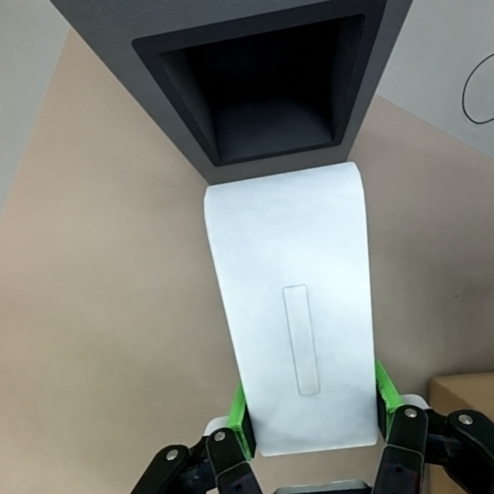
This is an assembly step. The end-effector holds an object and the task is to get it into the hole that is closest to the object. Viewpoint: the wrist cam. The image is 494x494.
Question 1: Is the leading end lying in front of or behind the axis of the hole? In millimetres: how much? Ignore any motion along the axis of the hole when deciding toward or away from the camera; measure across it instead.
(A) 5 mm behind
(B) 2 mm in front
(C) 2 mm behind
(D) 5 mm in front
A

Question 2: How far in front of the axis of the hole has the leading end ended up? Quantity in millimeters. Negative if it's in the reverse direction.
-5

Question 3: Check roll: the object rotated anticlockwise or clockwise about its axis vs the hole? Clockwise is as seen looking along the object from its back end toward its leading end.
Anticlockwise

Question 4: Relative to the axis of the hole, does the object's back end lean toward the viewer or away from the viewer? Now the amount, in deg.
Away, 9.1°

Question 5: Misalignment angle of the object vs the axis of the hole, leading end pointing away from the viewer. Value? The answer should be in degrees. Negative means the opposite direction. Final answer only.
-9.1

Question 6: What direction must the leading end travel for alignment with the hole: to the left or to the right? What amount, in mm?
0 mm

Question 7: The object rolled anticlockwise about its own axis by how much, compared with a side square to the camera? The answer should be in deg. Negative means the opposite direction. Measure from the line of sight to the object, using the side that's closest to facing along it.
1.5

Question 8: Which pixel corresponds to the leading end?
[281, 180]

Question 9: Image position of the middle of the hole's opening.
[270, 110]

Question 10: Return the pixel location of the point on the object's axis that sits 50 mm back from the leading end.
[296, 286]

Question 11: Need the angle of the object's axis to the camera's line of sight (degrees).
79.8°

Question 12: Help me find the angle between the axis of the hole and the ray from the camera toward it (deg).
60.7°

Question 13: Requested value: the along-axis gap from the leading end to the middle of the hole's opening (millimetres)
27 mm

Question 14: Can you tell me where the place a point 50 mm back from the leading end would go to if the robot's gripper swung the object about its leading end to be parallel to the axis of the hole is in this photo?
[297, 287]

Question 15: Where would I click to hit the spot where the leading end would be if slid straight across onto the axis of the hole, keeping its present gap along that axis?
[280, 176]

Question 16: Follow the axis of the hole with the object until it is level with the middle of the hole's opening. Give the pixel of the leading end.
[272, 117]
